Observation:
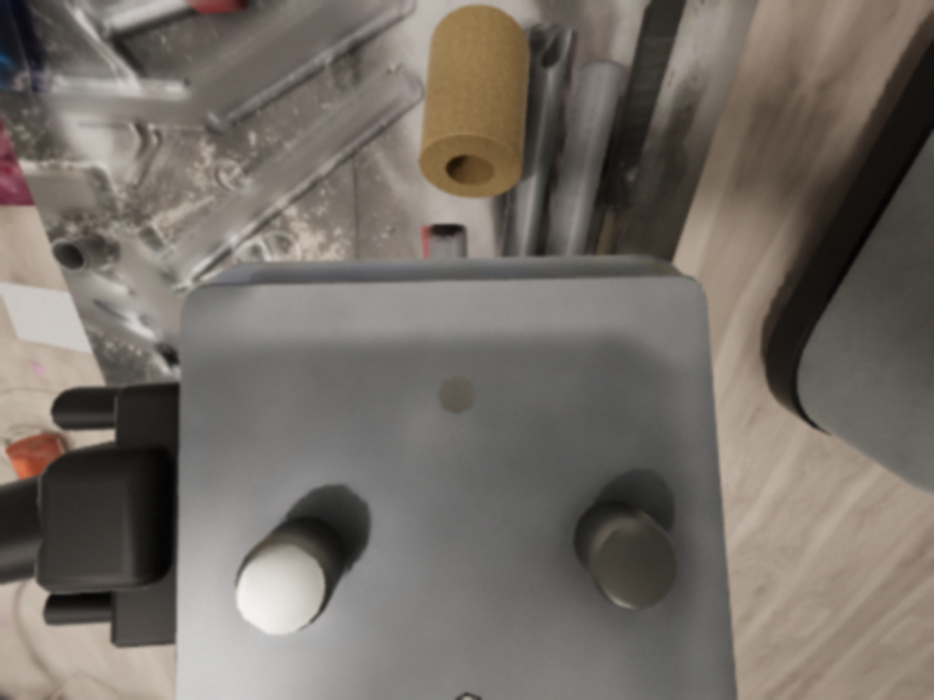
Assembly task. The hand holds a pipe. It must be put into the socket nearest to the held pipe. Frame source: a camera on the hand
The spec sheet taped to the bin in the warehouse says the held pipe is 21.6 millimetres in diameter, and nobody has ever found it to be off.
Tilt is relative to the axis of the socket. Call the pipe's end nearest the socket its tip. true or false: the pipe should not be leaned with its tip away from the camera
false
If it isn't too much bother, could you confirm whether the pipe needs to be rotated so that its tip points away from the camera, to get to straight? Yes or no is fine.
Yes
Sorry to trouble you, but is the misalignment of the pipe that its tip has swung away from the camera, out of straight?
No
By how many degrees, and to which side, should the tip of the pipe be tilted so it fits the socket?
7° to the right
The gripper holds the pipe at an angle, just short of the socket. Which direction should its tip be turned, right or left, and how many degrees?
Right, 7 degrees
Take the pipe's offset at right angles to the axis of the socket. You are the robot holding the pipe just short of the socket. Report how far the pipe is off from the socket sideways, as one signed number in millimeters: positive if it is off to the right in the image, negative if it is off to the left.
-10.0 mm
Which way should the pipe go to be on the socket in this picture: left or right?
right
